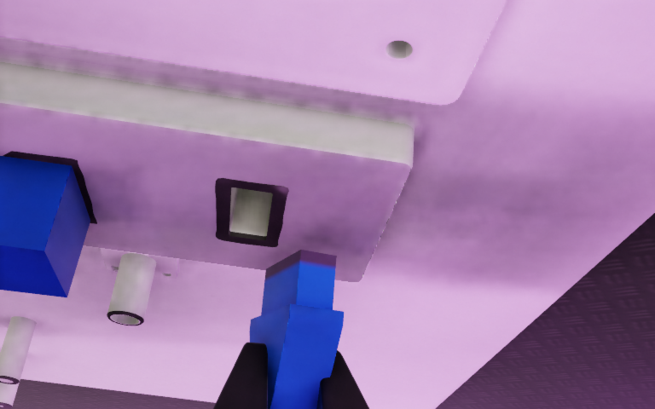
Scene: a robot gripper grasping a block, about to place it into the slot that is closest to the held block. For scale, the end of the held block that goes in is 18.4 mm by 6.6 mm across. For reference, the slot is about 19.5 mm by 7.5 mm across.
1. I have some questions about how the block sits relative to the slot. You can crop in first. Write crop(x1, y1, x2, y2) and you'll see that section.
crop(110, 49, 470, 409)
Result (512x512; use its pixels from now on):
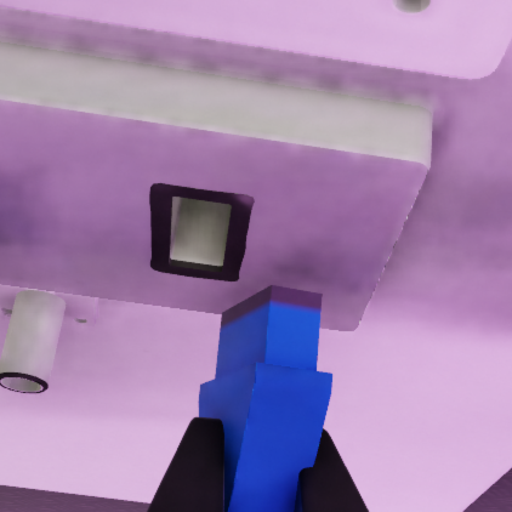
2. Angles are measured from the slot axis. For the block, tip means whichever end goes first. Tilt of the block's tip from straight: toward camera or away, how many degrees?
Toward, 11°
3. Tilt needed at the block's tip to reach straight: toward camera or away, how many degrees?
Away, 11°
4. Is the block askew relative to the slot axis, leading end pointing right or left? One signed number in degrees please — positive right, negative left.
-2
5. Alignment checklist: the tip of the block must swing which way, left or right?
right
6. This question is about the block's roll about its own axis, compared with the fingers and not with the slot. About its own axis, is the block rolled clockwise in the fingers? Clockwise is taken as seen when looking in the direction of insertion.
Yes
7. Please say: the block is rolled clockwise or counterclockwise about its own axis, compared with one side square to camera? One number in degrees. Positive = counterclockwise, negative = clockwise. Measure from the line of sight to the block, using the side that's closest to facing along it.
-20
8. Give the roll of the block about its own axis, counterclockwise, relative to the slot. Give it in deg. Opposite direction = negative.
-16
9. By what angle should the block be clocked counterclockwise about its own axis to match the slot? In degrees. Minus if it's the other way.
16
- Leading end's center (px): (269, 303)
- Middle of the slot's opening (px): (198, 236)
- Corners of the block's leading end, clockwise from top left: (221, 312), (271, 284), (322, 293), (267, 320)
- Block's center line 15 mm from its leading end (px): (258, 423)
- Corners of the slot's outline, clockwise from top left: (171, 195), (232, 204), (222, 273), (168, 265)
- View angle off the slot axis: 63°
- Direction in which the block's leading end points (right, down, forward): [0.07, -0.95, 0.31]
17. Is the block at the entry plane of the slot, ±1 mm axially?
No
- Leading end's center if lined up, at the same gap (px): (189, 294)
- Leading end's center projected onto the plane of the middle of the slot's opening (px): (276, 246)
